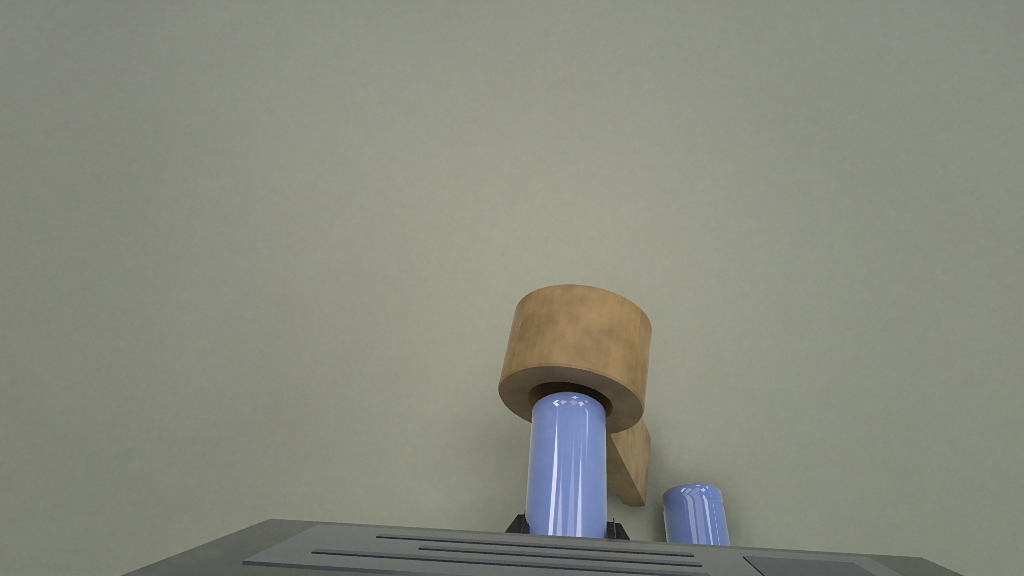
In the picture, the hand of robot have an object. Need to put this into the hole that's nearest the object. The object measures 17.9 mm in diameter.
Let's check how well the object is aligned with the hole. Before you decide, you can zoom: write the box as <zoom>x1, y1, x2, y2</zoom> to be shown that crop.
<zoom>430, 310, 670, 550</zoom>
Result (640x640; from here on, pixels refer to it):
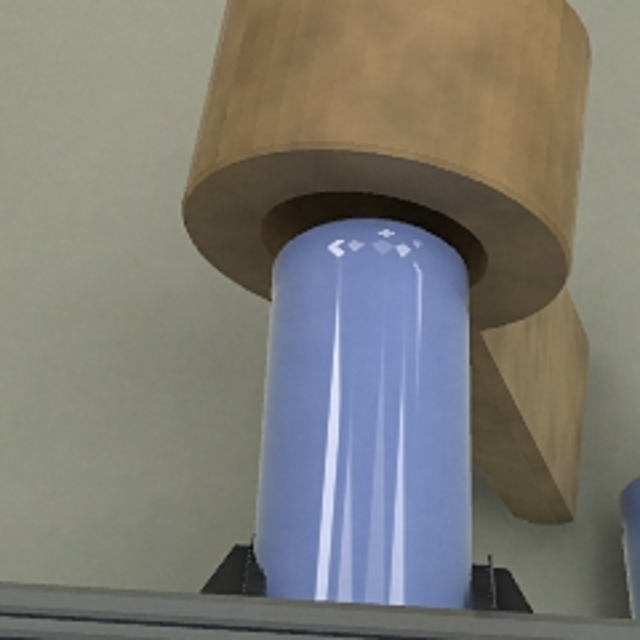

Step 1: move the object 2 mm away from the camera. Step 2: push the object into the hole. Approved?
No. Tilt the object's back end 6° left and 8° away from the camera, pivoting on its leading end. Then make that move, and slide it straight in.
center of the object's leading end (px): (370, 267)
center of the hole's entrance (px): (372, 248)
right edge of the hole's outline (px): (487, 268)
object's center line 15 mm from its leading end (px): (366, 412)
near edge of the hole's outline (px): (381, 194)
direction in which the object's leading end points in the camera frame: [0.08, -0.73, 0.67]
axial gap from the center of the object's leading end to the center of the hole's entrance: 3 mm
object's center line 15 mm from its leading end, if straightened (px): (346, 420)
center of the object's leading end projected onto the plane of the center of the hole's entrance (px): (374, 240)
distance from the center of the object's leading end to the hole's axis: 2 mm
